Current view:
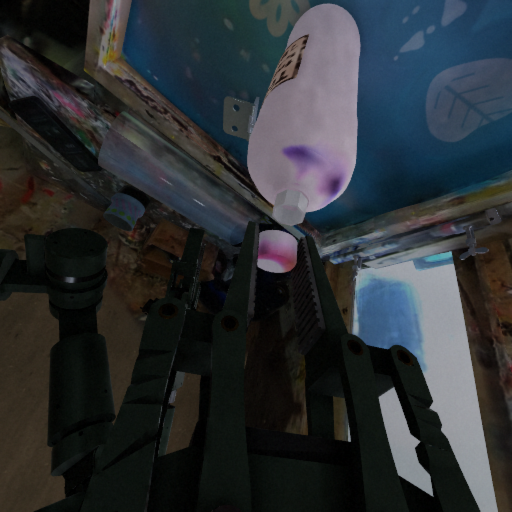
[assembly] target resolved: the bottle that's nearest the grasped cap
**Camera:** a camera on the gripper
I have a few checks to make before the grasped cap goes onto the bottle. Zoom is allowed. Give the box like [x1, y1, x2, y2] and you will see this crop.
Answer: [220, 180, 320, 280]
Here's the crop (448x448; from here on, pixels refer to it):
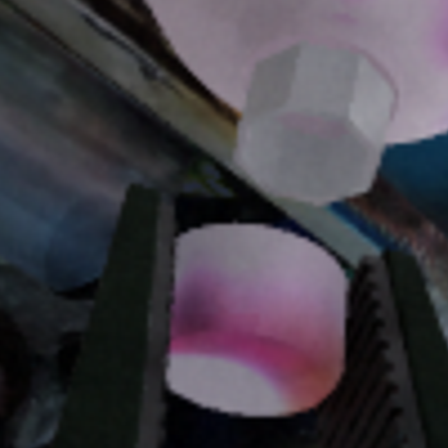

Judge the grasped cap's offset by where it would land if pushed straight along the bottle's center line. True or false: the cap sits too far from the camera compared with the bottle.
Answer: True

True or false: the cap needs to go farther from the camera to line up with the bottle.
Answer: False

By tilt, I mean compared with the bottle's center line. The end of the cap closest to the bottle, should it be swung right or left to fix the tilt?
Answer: It should be swung right.
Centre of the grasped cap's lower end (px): (252, 279)
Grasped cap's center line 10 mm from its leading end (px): (244, 339)
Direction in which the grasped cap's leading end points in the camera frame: [0.14, -0.86, 0.49]
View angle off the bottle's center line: 51°
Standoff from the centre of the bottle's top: 19.2 mm
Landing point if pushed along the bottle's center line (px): (277, 176)
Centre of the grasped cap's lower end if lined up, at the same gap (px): (280, 264)
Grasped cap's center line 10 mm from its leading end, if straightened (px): (237, 338)
